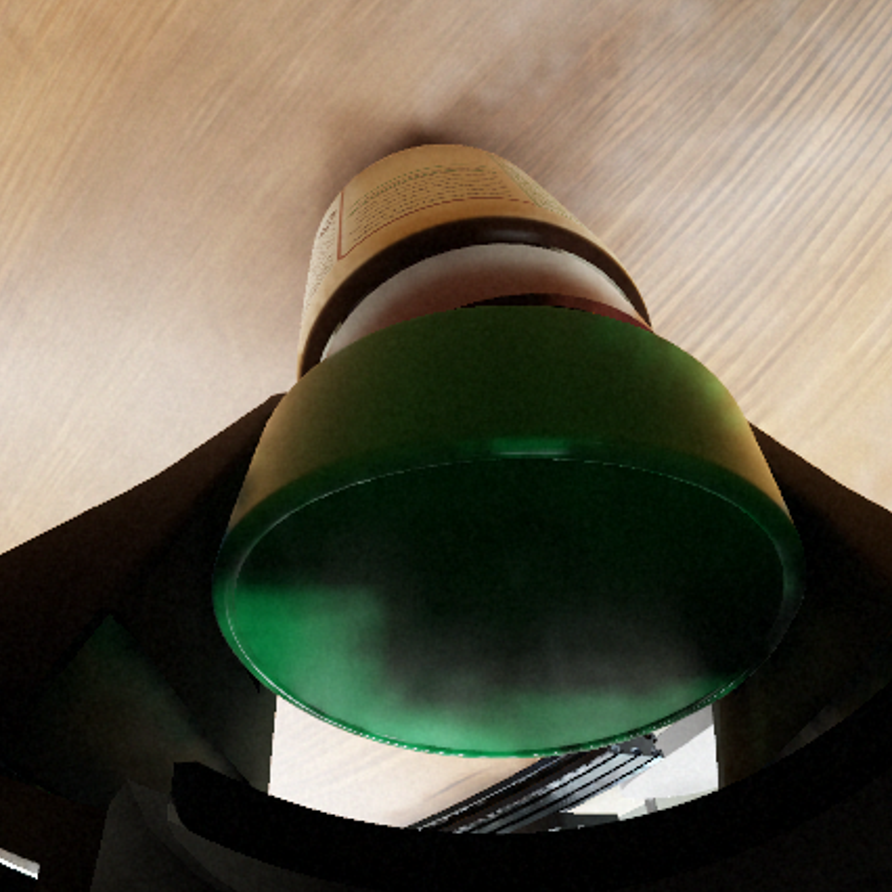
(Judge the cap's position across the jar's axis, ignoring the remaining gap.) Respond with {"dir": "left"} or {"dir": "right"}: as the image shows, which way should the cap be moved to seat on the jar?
{"dir": "right"}

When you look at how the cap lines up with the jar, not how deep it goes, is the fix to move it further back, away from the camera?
Yes

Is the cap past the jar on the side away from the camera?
No

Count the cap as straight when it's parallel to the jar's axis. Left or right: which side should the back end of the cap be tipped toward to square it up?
Right
